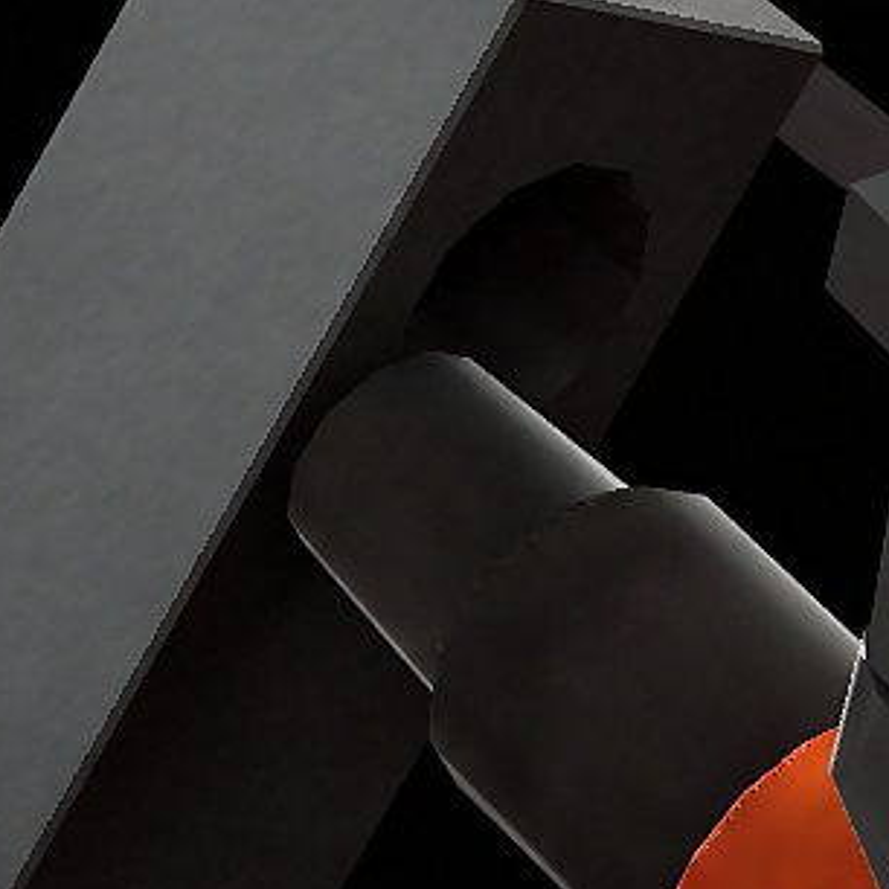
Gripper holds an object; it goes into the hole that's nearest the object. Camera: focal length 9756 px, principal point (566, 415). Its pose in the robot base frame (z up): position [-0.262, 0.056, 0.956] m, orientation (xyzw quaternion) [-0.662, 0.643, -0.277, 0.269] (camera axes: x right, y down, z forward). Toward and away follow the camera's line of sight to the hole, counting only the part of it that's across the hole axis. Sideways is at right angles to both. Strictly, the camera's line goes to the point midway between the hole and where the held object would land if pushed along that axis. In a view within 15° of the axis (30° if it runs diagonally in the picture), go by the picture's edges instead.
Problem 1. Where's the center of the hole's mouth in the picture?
(523, 303)
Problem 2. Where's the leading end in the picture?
(387, 452)
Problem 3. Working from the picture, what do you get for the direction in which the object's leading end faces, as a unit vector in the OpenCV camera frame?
[-0.60, -0.57, 0.56]
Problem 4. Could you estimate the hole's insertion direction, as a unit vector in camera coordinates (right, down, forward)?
[-0.65, -0.54, 0.53]
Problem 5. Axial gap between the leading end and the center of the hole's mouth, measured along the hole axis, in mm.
2.4 mm
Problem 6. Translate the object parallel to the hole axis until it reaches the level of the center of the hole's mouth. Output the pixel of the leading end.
(360, 429)
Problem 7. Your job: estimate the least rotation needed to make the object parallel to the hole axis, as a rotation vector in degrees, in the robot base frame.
[0, 0, 3]
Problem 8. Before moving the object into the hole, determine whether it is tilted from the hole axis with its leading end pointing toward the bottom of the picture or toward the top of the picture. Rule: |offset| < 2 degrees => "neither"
Up
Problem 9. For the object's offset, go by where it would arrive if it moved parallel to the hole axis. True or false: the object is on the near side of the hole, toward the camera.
True
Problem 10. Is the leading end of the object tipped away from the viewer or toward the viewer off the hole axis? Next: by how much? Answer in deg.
Away, 2 degrees
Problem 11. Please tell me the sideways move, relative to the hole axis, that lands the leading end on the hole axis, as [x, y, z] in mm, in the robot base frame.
[7.9, -8.9, 2.5]
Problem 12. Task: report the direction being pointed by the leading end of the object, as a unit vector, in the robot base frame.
[0.79, 0.62, 0.00]
